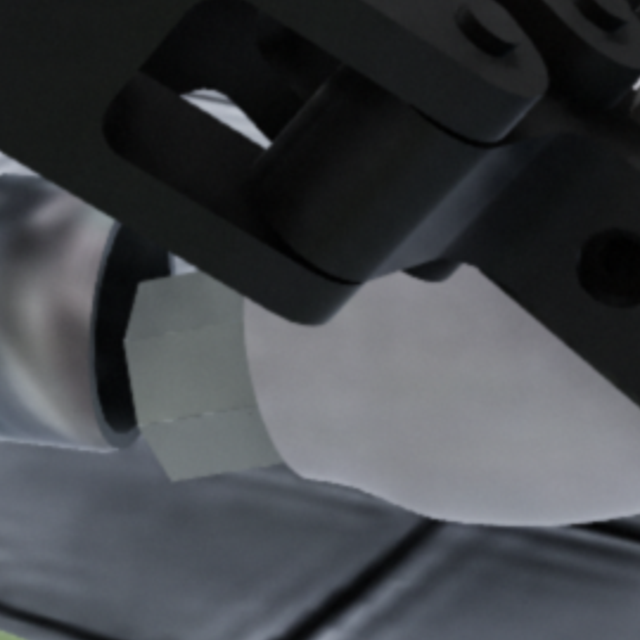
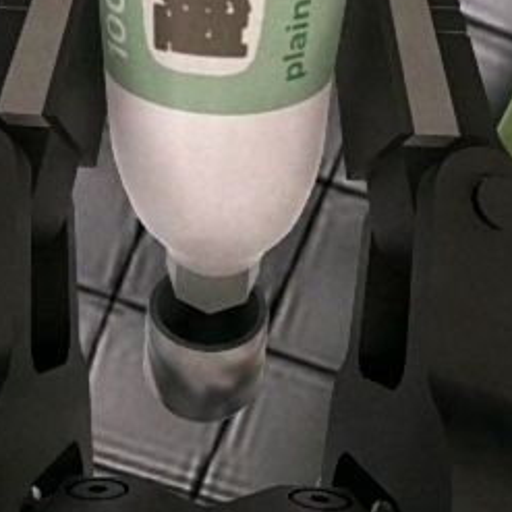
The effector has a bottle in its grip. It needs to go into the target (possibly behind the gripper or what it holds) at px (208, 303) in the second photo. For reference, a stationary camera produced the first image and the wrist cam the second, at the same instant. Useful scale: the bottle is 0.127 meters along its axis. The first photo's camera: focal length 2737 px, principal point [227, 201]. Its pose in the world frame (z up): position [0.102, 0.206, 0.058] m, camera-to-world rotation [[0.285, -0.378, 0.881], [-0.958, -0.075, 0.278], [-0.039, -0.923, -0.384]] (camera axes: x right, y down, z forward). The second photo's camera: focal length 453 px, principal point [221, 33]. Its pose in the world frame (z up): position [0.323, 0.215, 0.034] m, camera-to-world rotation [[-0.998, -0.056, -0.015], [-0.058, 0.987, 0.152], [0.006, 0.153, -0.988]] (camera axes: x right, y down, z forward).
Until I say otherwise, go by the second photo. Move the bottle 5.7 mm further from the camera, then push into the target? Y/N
No. That move goes the wrong way. Swing the bottle's back end 17° further from the camera, pivoting on its leading end. Move the bottle 5.7 mm nearer to the camera. Then slide it straight in.
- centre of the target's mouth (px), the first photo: [132, 319]
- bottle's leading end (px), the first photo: [170, 380]
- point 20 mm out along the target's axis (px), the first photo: [339, 340]
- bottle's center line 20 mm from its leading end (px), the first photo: [369, 343]
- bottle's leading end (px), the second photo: [212, 269]
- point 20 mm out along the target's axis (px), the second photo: [213, 213]
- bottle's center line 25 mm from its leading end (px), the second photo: [217, 181]
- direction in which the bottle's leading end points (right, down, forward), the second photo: [-0.04, 0.91, 0.42]
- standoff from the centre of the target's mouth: 3.8 mm
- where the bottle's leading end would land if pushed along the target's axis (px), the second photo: [211, 284]
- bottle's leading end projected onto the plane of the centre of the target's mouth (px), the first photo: [132, 376]

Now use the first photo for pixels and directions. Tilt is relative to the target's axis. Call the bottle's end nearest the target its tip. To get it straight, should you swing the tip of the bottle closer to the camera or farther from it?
closer

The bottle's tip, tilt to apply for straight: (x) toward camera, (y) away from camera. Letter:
x
